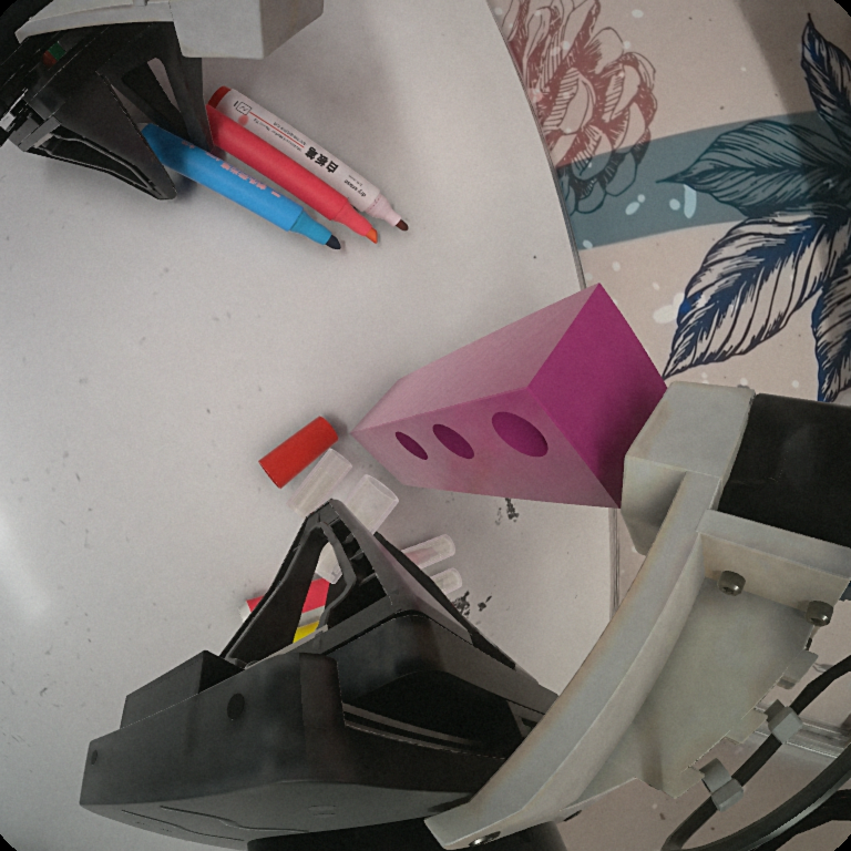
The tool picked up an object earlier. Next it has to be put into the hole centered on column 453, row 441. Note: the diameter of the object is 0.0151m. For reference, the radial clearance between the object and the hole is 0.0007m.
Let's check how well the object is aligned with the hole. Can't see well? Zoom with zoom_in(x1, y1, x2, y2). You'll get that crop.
zoom_in(270, 290, 560, 580)
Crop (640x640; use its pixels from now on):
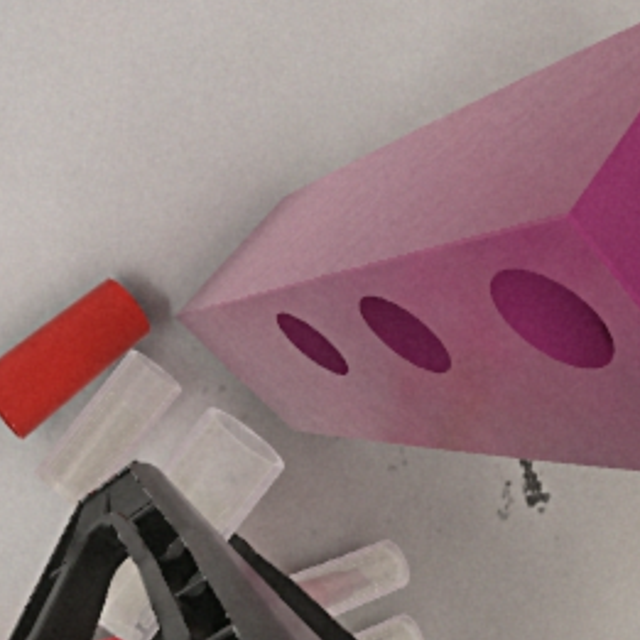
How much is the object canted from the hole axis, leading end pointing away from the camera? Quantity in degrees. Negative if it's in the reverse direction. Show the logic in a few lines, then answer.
If it were straight, the object would be seen about 80° from end-on
It's seen about 79° from end-on
Its tail end leans 80 - 79 = 1° closer to the camera, so its leading end points farther from the camera
Answer: 1
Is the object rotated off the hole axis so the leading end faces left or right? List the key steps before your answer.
Leading end at (246, 437)
30 mm back along its center line: (127, 588)
If it were straight, that would be at (123, 584)
The difference has a component of 5.8 px right
At about 6.63 px/mm, that's 5.8 / 6.63 = 0.9 mm
Its tail end leans asin(0.9 / 30) = 2° that way, so its leading end points left
Answer: Left
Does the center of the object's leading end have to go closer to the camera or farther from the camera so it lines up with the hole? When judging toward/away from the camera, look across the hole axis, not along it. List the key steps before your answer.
Leading end at (246, 437), hole at (404, 335)
Gap along the axis ≈ 23.3 mm
Pushed straight in, it lands at (336, 329)
Its miss has a component of 38.3 px farther from the camera
Scale that way ≈ 2.19 px/mm
Offset = 38.3 / 2.19 = 17.5 mm
Answer: Closer
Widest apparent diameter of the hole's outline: 113 px
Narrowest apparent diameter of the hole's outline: 41 px
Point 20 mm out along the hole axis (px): (320, 440)
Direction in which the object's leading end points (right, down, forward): [0.58, -0.73, 0.36]
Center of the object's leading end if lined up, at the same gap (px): (305, 458)
